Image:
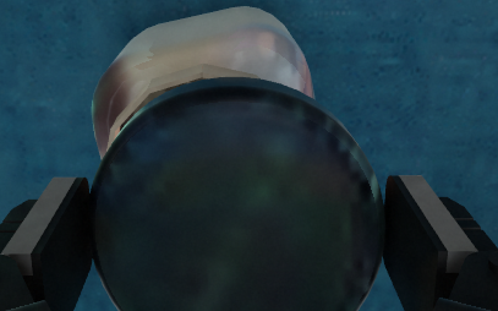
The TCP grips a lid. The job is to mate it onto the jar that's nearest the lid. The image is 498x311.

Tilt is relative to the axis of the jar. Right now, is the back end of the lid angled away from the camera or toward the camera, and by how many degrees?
Toward the camera, 2 degrees

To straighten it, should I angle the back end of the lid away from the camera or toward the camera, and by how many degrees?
Away from the camera, 2 degrees

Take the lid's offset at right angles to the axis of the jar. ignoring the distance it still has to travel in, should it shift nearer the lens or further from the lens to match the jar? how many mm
further from the lens, 5.3 mm

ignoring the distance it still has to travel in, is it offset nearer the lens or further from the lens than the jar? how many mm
nearer the lens, 5.3 mm

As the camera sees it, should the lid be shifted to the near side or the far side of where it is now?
the far side

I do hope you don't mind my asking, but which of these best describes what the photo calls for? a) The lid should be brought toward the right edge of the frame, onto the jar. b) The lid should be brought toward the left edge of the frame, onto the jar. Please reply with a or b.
b

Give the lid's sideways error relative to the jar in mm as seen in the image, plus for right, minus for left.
+7.5 mm
